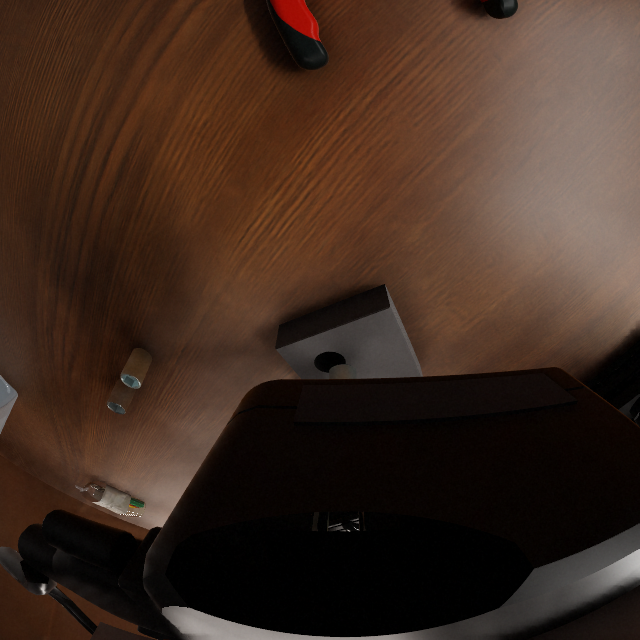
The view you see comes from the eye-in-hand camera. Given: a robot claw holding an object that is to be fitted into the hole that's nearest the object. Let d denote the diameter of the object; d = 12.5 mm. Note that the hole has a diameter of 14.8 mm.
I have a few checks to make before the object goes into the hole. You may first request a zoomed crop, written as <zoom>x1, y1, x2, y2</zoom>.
<zoom>270, 310, 380, 420</zoom>
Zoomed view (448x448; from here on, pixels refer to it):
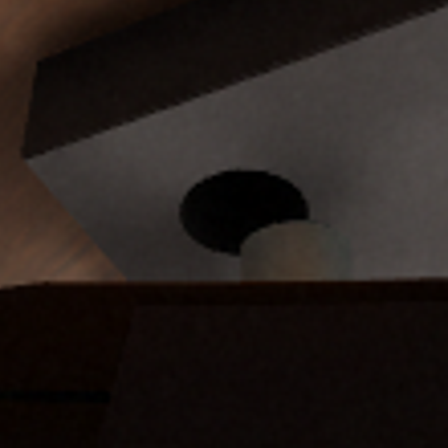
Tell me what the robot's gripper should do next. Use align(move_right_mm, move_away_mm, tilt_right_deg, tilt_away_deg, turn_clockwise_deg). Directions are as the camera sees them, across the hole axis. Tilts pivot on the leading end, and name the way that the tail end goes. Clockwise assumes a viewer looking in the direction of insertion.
align(-5.9, 0.1, 0, -11, 0)
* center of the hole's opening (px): (244, 214)
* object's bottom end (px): (296, 246)
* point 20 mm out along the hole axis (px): (243, 355)
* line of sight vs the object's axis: 60.4°
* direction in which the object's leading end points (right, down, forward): [0.02, -0.78, 0.63]
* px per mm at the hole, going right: 8.7
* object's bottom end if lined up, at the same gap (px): (244, 247)
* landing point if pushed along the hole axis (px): (295, 212)
